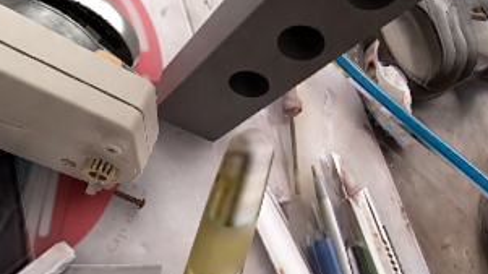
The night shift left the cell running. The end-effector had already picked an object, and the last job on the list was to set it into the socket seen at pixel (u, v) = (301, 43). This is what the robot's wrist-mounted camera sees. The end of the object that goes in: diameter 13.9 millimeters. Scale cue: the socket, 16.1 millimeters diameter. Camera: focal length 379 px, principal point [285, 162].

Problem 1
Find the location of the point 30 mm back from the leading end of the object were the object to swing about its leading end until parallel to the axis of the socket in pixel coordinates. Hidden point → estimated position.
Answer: [244, 230]
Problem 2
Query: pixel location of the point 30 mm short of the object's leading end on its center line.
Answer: [227, 228]
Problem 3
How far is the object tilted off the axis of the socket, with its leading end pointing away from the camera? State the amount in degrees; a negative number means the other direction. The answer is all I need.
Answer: -1
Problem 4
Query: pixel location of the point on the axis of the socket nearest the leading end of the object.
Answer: [295, 132]
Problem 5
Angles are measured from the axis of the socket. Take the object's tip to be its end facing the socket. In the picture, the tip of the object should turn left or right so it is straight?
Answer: left
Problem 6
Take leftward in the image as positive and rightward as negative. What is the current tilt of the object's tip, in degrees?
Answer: -9°
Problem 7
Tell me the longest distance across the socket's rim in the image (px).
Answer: 48 px
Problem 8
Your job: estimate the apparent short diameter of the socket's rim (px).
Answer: 35 px
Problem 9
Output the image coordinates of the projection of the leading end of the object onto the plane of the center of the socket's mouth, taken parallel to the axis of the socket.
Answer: [266, 46]
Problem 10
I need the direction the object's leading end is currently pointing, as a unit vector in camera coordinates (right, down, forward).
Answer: [0.22, -0.87, 0.44]
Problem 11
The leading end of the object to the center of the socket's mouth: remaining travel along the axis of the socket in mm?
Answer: 34.8 mm
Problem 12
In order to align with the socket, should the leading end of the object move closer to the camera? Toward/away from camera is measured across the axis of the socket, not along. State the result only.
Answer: Yes
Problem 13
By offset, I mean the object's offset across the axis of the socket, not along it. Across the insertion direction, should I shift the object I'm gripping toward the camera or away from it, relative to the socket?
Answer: I should shift it toward the camera.
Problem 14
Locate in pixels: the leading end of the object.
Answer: [256, 133]
